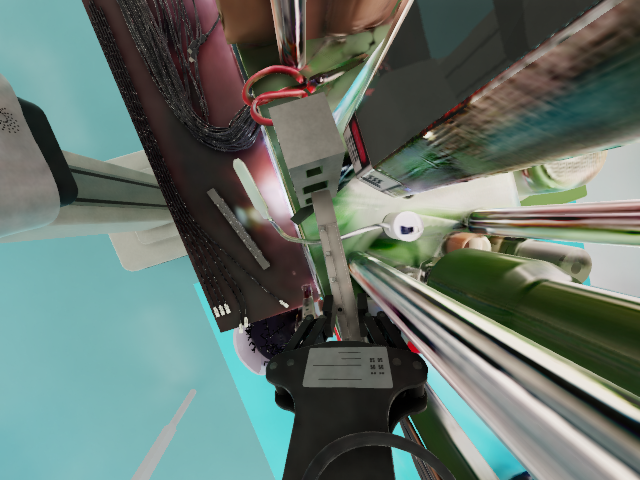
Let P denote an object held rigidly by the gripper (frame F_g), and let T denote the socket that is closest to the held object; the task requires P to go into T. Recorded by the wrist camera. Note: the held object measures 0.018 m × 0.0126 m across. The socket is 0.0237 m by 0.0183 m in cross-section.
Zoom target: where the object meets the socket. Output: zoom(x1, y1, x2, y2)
zoom(270, 160, 390, 280)
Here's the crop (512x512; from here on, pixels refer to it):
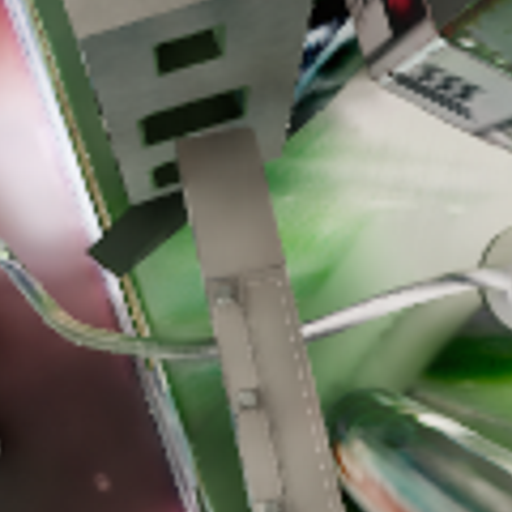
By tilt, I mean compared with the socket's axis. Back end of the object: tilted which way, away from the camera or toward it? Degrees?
Toward the camera, 5°
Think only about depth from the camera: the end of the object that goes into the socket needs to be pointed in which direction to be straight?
Toward the camera
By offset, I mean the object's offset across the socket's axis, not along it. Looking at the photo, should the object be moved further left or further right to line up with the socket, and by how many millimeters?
Further left, 2.5 mm
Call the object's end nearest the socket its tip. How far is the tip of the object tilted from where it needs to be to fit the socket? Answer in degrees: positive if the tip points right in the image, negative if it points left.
+6°
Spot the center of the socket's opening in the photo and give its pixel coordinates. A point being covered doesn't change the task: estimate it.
(194, 117)
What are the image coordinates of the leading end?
(214, 142)
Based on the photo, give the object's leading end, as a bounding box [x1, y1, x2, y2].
[173, 122, 254, 160]
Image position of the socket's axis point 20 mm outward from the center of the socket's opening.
(221, 198)
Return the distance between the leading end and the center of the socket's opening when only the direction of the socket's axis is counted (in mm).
7.1 mm
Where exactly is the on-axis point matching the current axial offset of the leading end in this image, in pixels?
(203, 145)
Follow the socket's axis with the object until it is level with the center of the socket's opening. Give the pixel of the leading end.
(204, 113)
